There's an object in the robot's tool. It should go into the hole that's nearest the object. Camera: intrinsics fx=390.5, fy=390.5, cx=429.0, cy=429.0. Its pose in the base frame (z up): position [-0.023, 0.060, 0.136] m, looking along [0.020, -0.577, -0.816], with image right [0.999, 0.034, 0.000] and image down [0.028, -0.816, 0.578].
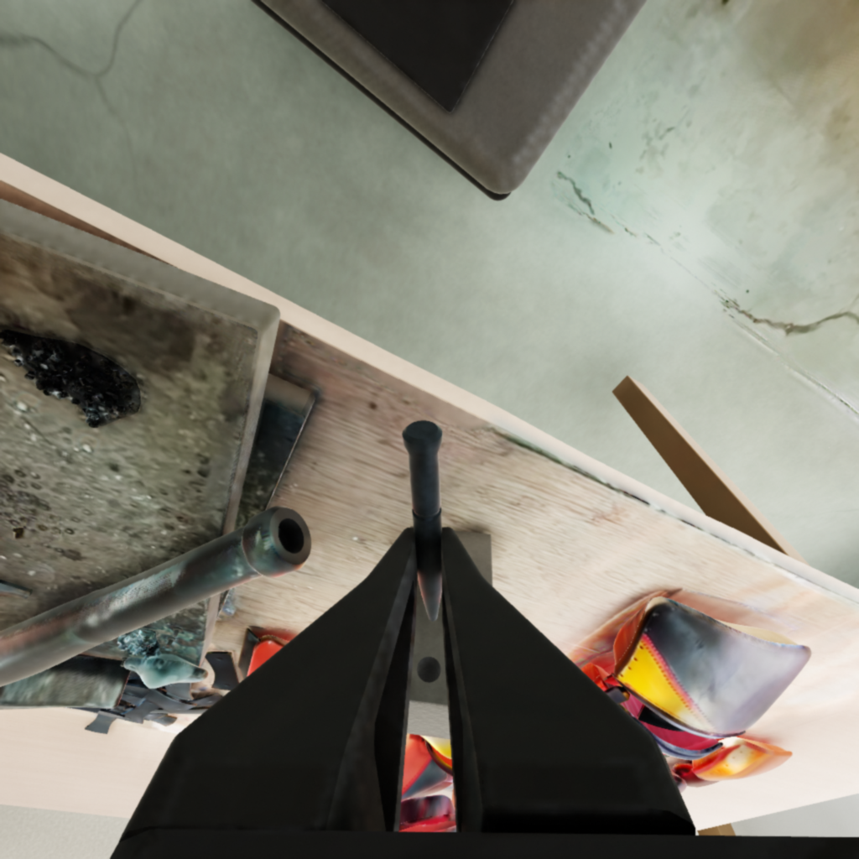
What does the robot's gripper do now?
Tilt the object's tail end 4° right, pivoting on its leading end. Shift the object 4 mm to the near side. Then guide it straight in.
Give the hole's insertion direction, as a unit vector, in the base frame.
[0.00, -1.00, 0.00]
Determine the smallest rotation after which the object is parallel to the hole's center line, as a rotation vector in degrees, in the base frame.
[0, 0, -4]
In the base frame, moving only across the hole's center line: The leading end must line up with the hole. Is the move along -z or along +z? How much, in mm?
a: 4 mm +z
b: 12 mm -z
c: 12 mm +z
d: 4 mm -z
a
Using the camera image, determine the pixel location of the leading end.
(432, 616)
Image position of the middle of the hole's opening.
(428, 669)
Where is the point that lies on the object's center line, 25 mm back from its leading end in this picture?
(430, 572)
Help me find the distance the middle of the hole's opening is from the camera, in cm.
17.2 cm
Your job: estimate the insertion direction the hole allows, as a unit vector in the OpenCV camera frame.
[-0.03, 0.82, 0.58]
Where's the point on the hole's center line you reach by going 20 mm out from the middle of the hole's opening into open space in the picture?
(430, 642)
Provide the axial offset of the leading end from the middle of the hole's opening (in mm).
29
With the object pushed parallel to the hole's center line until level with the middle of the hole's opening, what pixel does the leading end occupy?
(429, 658)
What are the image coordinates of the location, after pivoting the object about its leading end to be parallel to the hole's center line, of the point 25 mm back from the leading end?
(436, 572)
